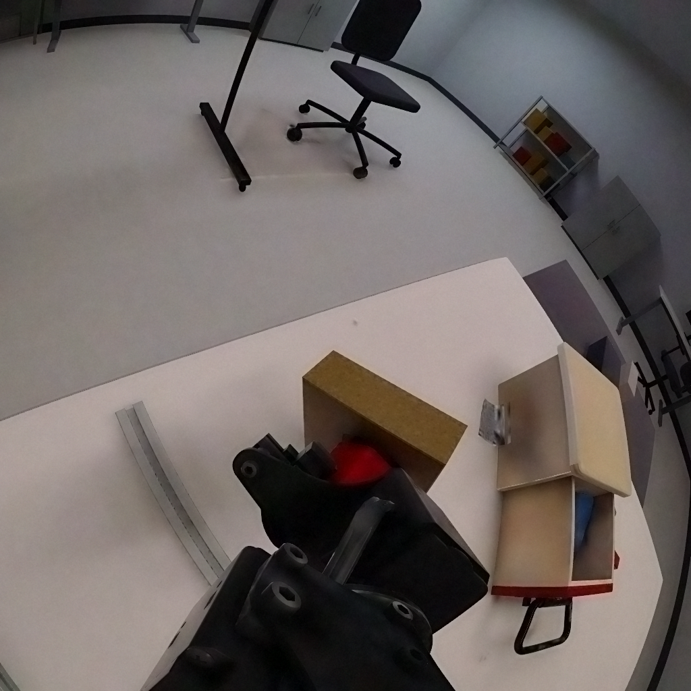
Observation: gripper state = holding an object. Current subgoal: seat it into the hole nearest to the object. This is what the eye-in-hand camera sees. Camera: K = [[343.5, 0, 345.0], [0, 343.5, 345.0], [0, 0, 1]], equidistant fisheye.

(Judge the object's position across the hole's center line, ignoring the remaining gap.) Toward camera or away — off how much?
3 mm toward the camera.
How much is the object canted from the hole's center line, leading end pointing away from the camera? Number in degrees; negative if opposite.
5
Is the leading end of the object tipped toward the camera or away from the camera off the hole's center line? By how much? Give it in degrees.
away, 5 deg
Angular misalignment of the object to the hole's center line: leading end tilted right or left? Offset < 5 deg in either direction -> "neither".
neither
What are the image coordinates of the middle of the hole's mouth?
[370, 462]
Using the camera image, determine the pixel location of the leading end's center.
[366, 467]
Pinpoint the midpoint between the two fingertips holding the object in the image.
[341, 496]
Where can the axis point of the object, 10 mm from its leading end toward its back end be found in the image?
[356, 480]
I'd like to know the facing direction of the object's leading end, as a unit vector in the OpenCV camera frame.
[0.56, -0.47, 0.68]
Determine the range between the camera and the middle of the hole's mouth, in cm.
19.8 cm
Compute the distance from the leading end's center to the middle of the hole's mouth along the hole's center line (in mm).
6 mm
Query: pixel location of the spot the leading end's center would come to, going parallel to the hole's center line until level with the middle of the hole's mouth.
[372, 460]
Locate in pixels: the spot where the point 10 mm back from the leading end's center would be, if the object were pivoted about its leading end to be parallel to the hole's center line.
[356, 480]
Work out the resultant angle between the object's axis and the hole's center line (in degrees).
5 deg
